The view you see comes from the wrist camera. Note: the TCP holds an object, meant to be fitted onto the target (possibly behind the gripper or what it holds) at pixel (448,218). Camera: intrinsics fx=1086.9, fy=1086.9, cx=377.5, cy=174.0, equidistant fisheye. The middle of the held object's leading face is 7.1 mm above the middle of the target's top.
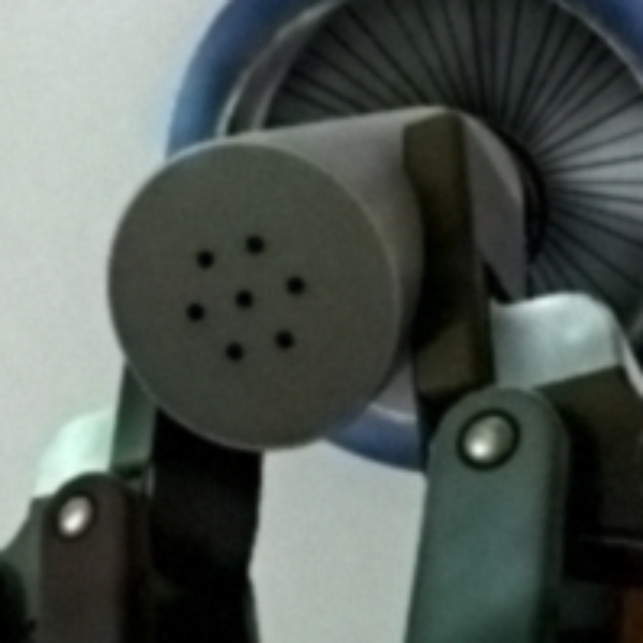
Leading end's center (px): [428, 202]
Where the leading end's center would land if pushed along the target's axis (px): [436, 193]
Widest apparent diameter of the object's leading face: 190 px
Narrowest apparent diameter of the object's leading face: 183 px
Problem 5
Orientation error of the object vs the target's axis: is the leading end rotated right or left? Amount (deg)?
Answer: 2° right
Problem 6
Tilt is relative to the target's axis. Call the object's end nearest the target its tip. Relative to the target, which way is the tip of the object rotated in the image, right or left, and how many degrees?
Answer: Right, 2 degrees
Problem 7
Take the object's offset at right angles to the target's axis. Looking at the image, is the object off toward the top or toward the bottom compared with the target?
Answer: It's off toward the top of the image.
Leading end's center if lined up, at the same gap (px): [441, 228]
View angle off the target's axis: 17°
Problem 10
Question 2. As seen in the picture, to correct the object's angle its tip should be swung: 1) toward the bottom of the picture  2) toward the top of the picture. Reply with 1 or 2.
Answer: 2
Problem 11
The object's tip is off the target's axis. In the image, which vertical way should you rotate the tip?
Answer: Up
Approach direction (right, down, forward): [0.24, -0.20, 0.95]
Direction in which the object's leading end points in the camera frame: [0.27, -0.10, 0.96]
